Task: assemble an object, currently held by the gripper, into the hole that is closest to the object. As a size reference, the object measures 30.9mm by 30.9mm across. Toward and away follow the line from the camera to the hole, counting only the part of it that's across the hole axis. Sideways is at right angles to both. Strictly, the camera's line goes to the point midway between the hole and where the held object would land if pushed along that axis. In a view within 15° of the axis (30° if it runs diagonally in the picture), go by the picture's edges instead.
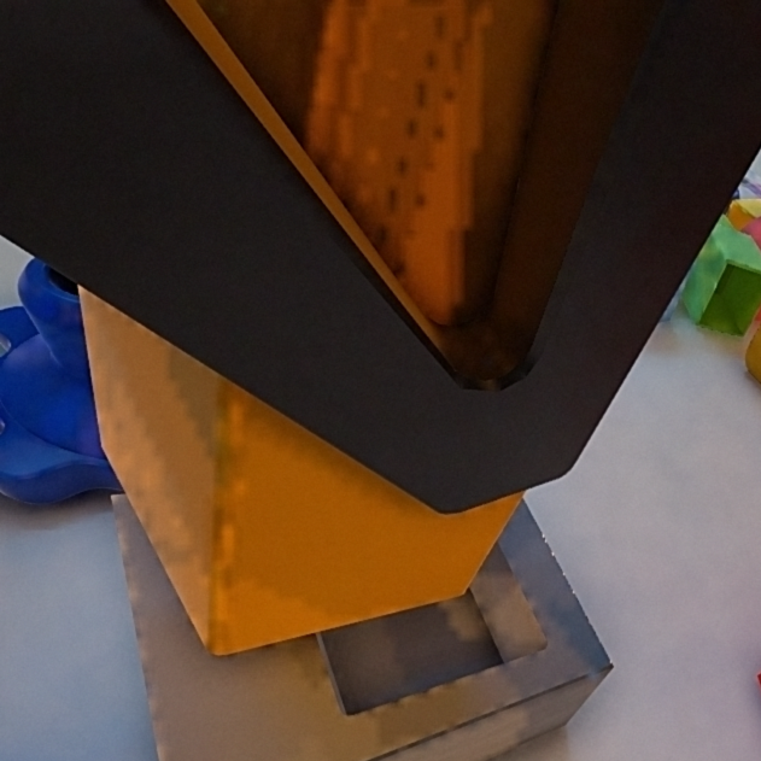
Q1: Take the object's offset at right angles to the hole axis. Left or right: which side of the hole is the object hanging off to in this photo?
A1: left
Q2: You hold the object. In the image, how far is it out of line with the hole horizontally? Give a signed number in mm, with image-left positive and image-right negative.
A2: +14 mm
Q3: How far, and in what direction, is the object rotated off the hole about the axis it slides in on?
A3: 9.7 degrees counterclockwise
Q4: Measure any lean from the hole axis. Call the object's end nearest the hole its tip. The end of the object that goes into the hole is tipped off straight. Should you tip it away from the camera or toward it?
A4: away
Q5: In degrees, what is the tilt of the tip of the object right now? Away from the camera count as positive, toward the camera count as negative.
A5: -4.1°
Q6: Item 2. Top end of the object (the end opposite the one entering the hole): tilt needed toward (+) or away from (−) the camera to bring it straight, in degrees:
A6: 4.1°
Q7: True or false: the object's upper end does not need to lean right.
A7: true
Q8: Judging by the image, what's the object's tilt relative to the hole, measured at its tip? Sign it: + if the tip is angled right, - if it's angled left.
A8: -17.0°
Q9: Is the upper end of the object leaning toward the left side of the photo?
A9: No
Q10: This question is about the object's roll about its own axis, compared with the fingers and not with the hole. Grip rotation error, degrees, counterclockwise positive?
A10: +9.6°
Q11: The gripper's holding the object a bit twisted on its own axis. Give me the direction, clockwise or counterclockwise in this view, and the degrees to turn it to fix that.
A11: Clockwise, 9.6°
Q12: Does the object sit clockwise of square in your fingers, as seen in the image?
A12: No
